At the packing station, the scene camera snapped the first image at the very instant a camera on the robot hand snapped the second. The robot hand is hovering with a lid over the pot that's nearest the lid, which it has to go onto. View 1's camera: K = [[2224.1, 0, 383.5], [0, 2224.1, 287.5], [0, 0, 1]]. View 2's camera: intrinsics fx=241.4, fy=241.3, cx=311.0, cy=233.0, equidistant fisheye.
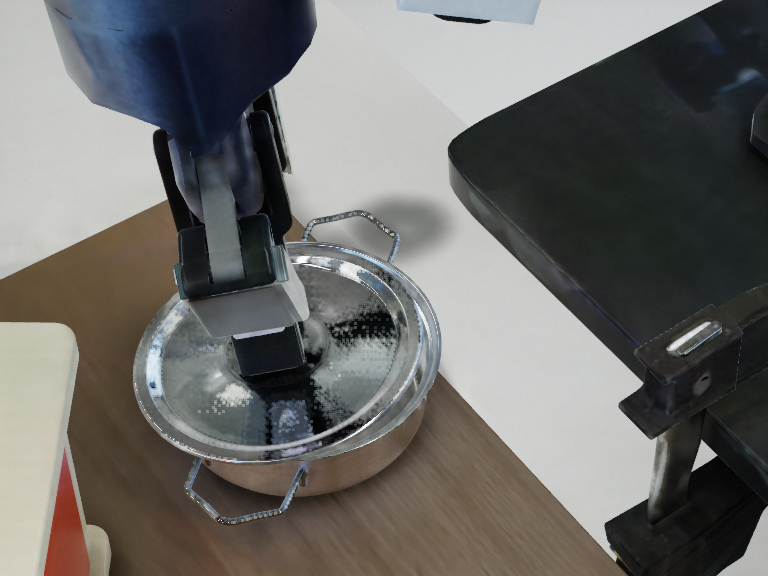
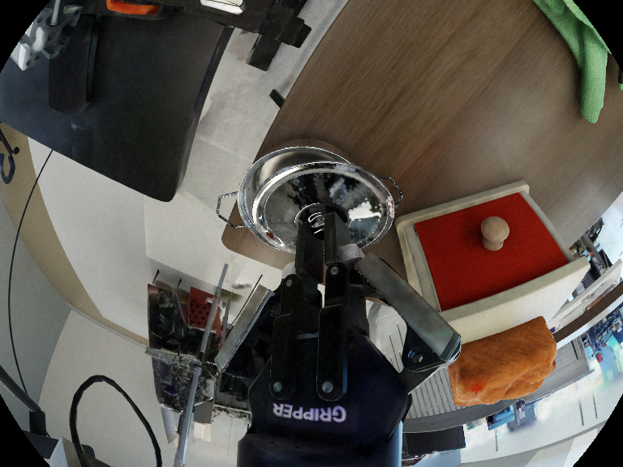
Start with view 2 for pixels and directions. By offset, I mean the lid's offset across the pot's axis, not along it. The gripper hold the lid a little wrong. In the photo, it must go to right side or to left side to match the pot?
Left side
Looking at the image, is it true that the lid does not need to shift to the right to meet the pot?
Yes
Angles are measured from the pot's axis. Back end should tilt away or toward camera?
toward
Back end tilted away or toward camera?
away
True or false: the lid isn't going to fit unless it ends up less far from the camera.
False
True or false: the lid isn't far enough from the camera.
True
